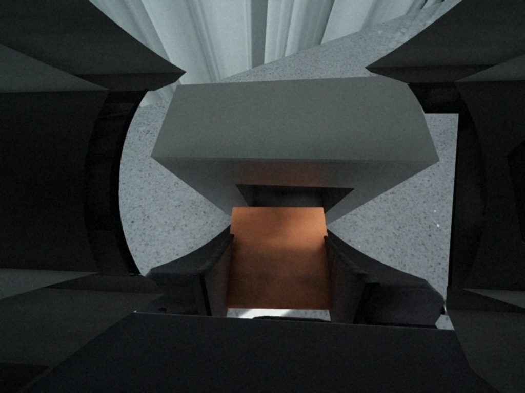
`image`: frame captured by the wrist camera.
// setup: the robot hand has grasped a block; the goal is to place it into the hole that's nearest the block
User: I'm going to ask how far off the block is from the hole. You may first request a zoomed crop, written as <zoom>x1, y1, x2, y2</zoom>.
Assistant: <zoom>180, 70, 430, 320</zoom>
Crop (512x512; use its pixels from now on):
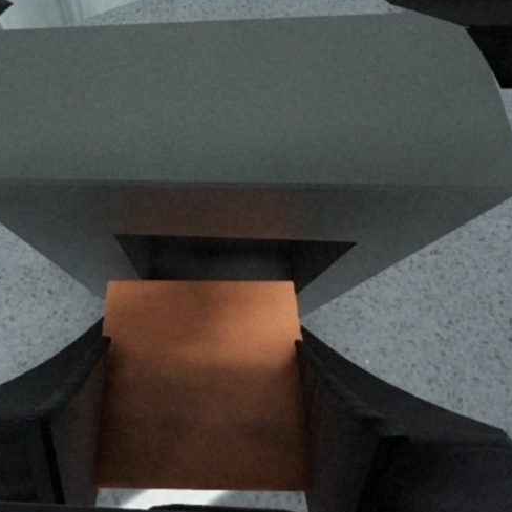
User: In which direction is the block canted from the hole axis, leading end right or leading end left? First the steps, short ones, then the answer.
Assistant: Leading end at [195, 304]
50 mm back along its center line: [198, 441]
If it were straight, that would be at [187, 439]
The difference has a component of 10.6 px right
At about 2.79 px/mm, that's 10.6 / 2.79 = 3.8 mm
Its tail end leans asin(3.8 / 50) = 4° that way, so its leading end points left
So: left
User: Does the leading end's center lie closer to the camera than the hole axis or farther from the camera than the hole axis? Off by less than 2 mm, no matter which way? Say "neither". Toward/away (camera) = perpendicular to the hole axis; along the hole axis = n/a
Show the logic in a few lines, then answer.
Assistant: Leading end at [195, 304], hole at [222, 272]
Gap along the axis ≈ 7.8 mm
Pushed straight in, it lands at [196, 286]
Its miss has a component of 15.1 px farther from the camera
Scale that way ≈ 0.71 px/mm
Offset = 15.1 / 0.71 = 21.3 mm
So: farther
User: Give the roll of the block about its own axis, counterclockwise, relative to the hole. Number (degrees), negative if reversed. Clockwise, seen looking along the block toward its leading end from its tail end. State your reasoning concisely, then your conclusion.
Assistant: Across its leading end, its midline runs from [121, 304] to [270, 305]
Matched to the hole, that would run from [121, 305] to [271, 303]
So it's rolled about 4° clockwise
So: -4
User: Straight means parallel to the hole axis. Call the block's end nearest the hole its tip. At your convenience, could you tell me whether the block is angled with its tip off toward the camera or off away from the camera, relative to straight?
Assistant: Away
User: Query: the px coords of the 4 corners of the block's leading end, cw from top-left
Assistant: [106, 279], [294, 279], [254, 321], [130, 321]
